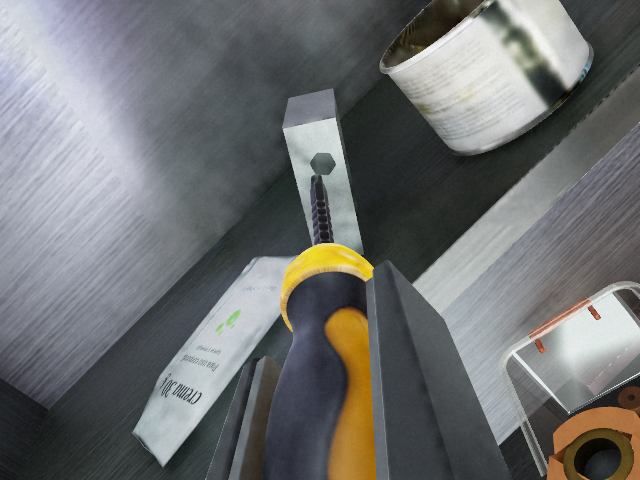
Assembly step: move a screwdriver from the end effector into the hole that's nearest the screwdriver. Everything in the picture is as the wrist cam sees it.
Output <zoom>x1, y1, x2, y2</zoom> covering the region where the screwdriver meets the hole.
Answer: <zoom>270, 120, 370, 220</zoom>
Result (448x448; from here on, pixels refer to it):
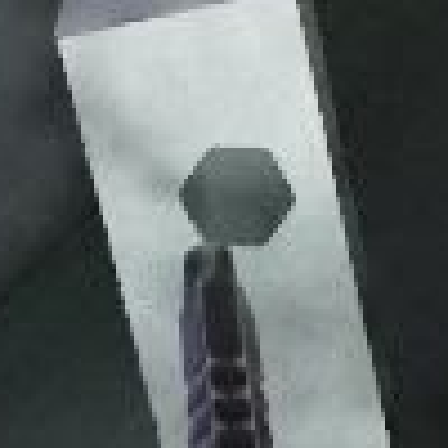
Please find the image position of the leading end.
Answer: [208, 247]
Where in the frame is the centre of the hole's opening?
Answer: [236, 196]
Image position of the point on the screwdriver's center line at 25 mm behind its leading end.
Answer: [224, 385]
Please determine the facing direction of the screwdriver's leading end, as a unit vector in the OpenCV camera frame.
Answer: [-0.05, -0.52, 0.86]
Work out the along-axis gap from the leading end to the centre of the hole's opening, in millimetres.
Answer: 5 mm
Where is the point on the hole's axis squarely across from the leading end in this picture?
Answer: [237, 216]
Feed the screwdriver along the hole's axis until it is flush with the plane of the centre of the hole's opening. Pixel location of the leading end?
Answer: [209, 227]
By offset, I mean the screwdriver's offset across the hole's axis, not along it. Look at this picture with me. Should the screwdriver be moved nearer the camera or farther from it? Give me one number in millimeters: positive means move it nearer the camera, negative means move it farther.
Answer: +3 mm
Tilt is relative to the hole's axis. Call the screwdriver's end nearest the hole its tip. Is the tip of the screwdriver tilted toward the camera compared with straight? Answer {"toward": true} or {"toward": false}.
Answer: {"toward": true}
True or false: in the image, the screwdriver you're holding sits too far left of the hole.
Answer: True
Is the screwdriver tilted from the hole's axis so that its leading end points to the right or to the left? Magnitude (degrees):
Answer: Left, 3 degrees
